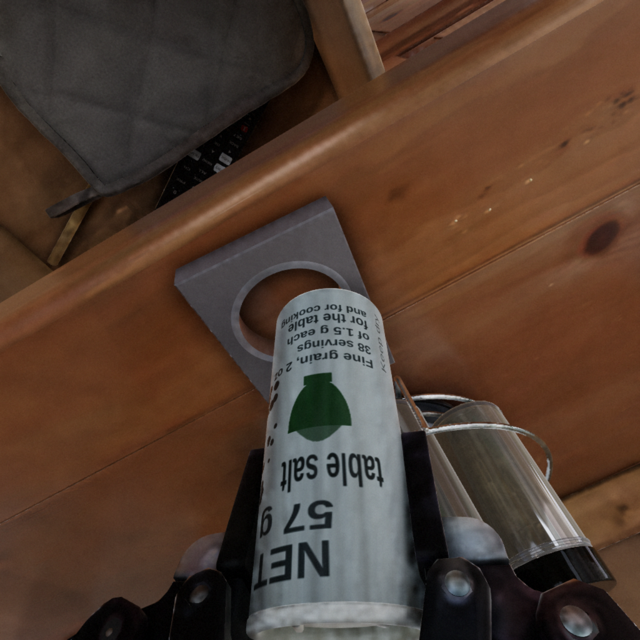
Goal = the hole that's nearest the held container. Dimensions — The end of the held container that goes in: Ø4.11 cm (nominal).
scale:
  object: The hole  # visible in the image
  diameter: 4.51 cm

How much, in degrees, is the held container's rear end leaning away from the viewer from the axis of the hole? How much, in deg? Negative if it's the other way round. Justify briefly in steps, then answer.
If it were straight, the held container would be seen about 40° from end-on
It's seen about 46° from end-on
Its rear end leans 46 - 40 = 6° away from the viewer, so its leading end points toward the viewer
=> 6
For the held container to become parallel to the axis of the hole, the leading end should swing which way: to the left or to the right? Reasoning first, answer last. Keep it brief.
Leading end at (329, 326)
50 mm back along its center line: (332, 446)
If it were straight, that would be at (371, 427)
The difference has a component of 42.4 px to the left
At about 3.37 px/mm, that's 42.4 / 3.37 = 12.6 mm
Its rear end leans asin(12.6 / 50) = 15° that way, so its leading end points to the right
=> left
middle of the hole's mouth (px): (294, 316)
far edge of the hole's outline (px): (308, 353)
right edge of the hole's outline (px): (345, 298)
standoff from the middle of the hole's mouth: 13.3 mm
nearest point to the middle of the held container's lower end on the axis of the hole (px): (300, 336)
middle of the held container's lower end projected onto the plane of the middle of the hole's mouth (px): (321, 307)
